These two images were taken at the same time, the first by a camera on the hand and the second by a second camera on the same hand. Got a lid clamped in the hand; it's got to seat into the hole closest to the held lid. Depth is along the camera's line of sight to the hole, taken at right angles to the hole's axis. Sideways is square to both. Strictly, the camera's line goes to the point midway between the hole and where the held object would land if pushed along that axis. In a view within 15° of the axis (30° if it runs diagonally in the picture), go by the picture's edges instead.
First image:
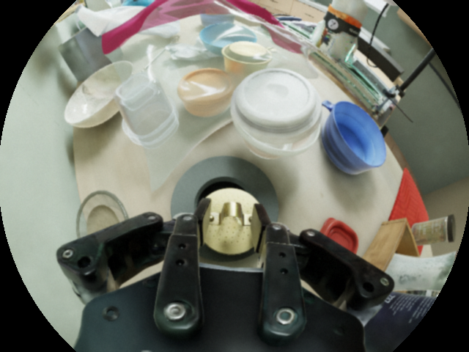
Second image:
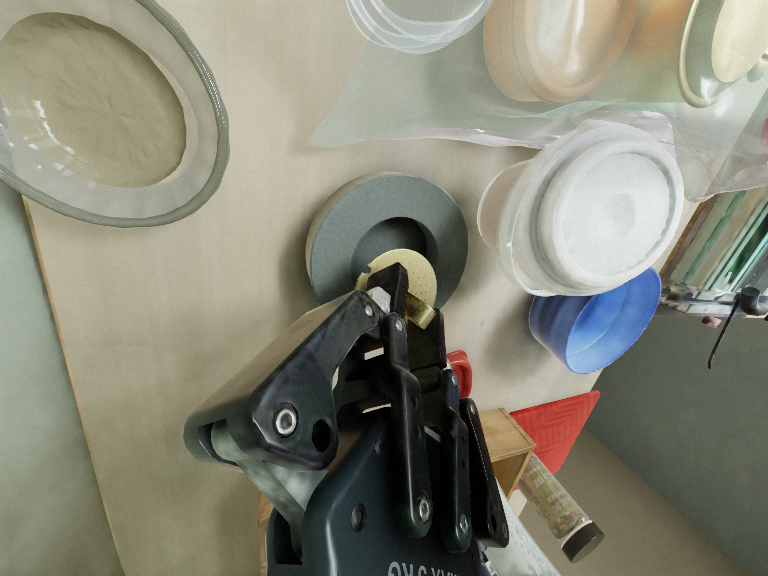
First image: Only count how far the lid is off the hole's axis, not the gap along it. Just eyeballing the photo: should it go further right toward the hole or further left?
It should go further left.

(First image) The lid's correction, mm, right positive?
-5 mm

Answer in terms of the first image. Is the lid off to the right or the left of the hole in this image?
The right

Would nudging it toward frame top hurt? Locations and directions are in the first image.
No

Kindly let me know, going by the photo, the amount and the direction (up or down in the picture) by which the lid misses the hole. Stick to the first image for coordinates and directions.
Down, 15 mm

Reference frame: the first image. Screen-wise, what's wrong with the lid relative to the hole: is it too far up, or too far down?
It's too far down on the screen.

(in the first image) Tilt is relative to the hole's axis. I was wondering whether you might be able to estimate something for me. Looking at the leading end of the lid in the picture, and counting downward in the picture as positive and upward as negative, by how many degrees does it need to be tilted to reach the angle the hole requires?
-12.6°

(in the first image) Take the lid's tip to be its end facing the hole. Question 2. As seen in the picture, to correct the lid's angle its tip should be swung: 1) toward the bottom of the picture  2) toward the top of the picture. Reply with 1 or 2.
2
